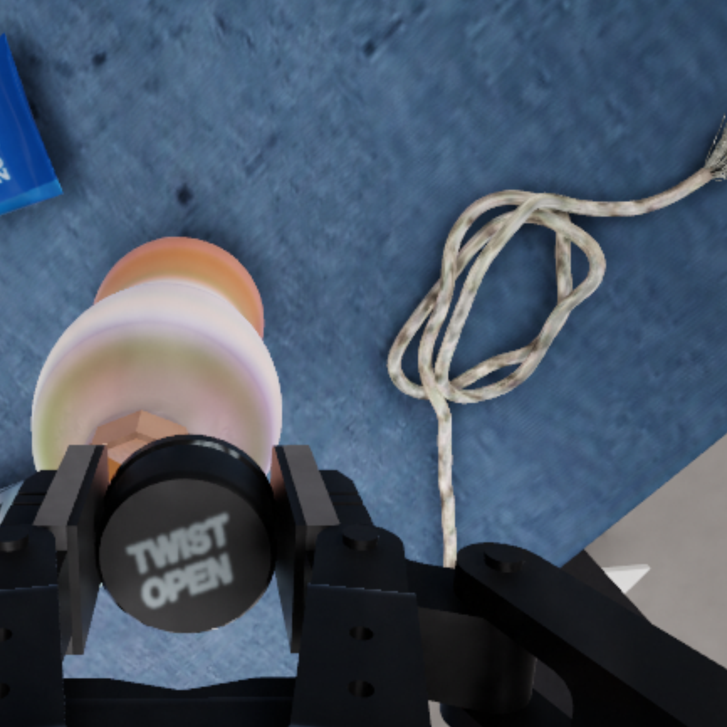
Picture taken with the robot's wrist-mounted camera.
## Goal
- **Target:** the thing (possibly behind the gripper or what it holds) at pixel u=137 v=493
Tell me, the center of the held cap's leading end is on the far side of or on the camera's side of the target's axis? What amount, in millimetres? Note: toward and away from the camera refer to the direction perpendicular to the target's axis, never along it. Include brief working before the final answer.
Leading end at (189,515), target at (137,493)
Gap along the axis ≈ 16.2 mm
Pushed straight on, it lands at (191,480)
Its miss has a component of 18.0 px towards the camera
Scale that way ≈ 4.39 px/mm
Offset = 18.0 / 4.39 = 4.1 mm
So: Camera's side, 4.1 mm
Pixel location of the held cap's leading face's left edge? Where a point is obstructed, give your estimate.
(102,506)
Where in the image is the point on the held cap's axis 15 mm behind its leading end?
(188,553)
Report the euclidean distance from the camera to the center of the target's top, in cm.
17.2 cm
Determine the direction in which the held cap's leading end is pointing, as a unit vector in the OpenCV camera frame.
[-0.02, -0.30, 0.95]
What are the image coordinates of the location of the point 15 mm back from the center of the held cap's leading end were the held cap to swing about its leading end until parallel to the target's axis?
(188,554)
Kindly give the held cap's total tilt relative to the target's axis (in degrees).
1 degree
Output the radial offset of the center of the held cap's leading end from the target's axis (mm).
11.5 mm
